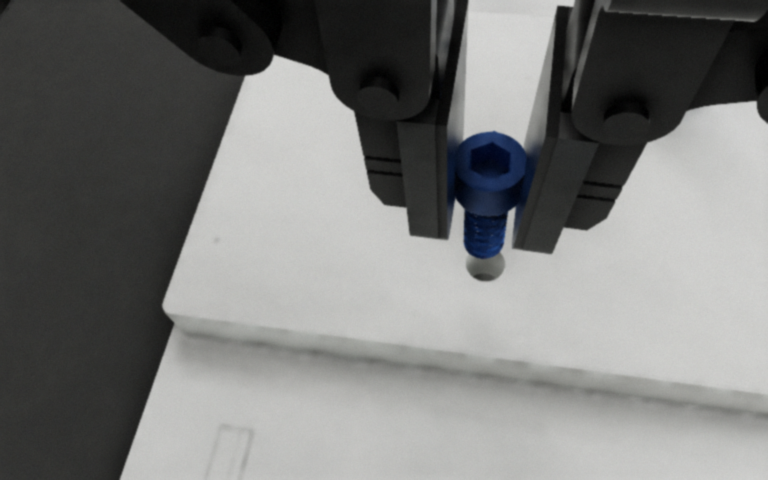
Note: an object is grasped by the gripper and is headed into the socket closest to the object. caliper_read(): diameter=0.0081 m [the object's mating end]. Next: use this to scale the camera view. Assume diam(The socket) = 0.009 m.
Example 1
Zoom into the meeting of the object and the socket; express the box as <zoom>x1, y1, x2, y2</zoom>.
<zoom>370, 150, 620, 400</zoom>
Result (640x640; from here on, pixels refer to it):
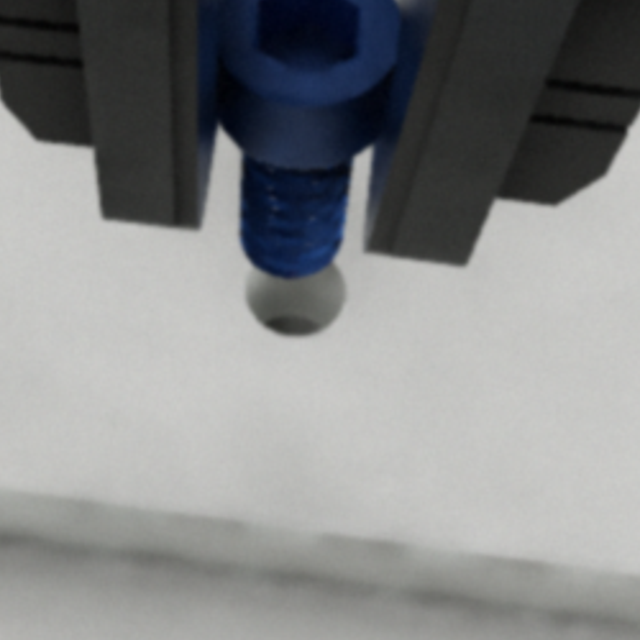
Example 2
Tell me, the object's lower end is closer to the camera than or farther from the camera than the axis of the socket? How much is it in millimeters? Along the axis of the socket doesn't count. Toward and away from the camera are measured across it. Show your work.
Bottom at (290, 237), socket at (295, 290)
Gap along the axis ≈ 20.2 mm
Pushed straight in, it lands at (284, 345)
Its miss has a component of 56.0 px closer to the camera
Scale that way ≈ 9.87 px/mm
Offset = 56.0 / 9.87 = 5.7 mm
Answer: 5.7 mm closer
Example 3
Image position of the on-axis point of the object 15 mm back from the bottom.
(298, 135)
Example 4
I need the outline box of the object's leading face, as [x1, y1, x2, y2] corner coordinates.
[239, 193, 342, 282]
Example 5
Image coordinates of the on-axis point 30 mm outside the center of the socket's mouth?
(306, 111)
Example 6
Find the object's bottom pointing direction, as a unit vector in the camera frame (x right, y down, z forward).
[0.09, 0.50, 0.86]
